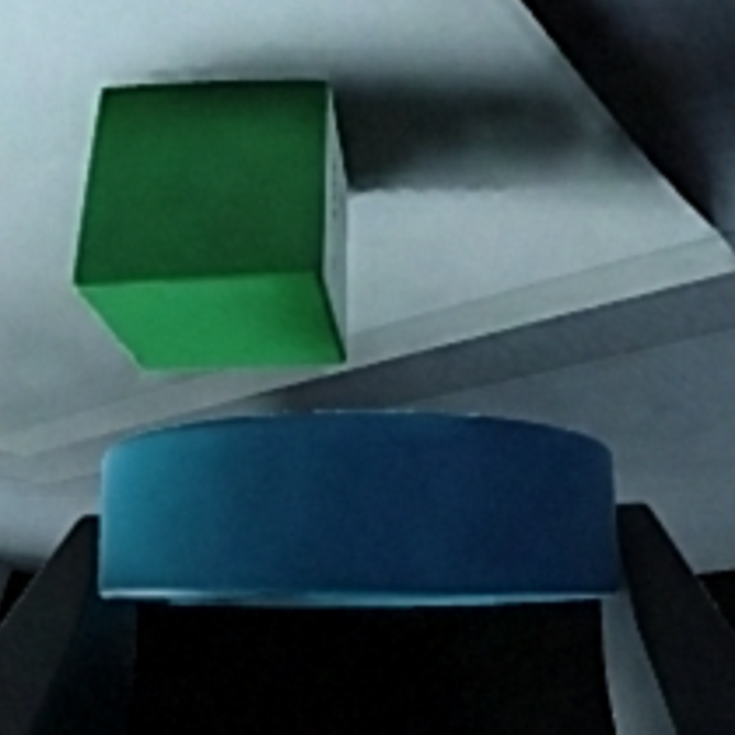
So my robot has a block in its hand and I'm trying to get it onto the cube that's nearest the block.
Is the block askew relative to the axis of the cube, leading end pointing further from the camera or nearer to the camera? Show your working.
If it were straight, the block would be seen about 76° from end-on
It's seen about 81° from end-on
Its rear end leans 81 - 76 = 5° further from the camera, so its leading end points nearer to the camera
So: nearer

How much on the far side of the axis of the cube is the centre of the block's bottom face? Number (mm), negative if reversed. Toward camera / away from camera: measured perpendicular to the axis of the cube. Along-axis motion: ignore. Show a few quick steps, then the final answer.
Leading end at (358, 462), cube at (219, 330)
Gap along the axis ≈ 16.6 mm
Pushed straight on, it lands at (358, 312)
Its miss has a component of 22.2 px nearer to the camera
Scale that way ≈ 3.45 px/mm
Offset = 22.2 / 3.45 = 6.4 mm
So: -6.4

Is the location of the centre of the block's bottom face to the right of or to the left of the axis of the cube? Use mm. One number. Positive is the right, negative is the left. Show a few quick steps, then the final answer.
Leading end at (358, 462), cube at (219, 330)
Gap along the axis ≈ 16.6 mm
Pushed straight on, it lands at (358, 312)
Its miss has a component of 138.1 px to the right
Scale that way ≈ 9.04 px/mm
Offset = 138.1 / 9.04 = 15.3 mm
So: 15.3
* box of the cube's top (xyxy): [65, 274, 349, 373]
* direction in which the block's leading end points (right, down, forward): [-0.01, -0.97, 0.24]
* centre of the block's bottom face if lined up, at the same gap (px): (212, 474)
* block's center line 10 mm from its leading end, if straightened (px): (358, 559)
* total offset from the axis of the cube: 16.6 mm
